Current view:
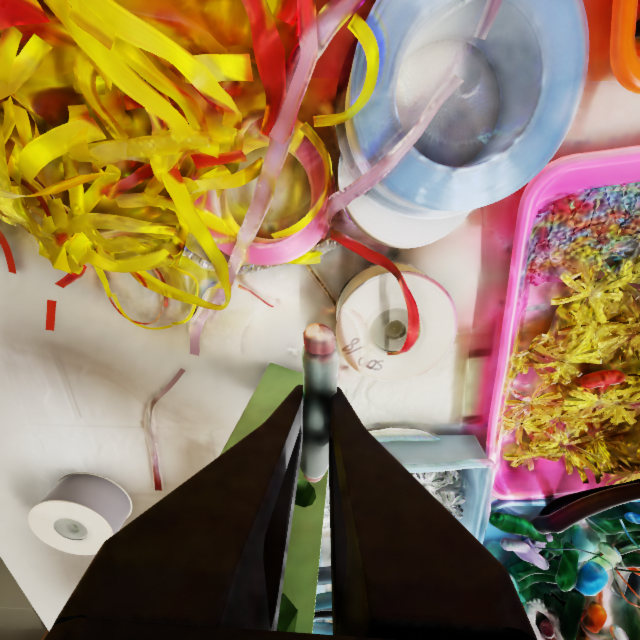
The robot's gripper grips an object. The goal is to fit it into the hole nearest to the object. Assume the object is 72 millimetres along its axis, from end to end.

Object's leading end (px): [313, 476]
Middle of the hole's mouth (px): [302, 492]
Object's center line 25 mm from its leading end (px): [315, 433]
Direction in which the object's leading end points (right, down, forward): [-0.04, 0.89, 0.45]
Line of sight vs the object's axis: 35°
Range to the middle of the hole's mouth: 14.8 cm
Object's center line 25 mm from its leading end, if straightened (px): [332, 432]
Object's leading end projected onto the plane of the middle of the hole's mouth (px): [306, 493]
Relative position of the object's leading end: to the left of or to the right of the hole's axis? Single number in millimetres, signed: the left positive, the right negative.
-1.6
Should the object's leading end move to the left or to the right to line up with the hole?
Left
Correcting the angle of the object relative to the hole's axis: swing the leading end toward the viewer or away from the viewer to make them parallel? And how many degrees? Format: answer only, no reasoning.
Toward, 9°
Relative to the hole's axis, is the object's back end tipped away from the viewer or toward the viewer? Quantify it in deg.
Toward, 9°
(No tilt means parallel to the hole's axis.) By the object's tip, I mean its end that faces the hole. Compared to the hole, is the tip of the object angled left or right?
Right.
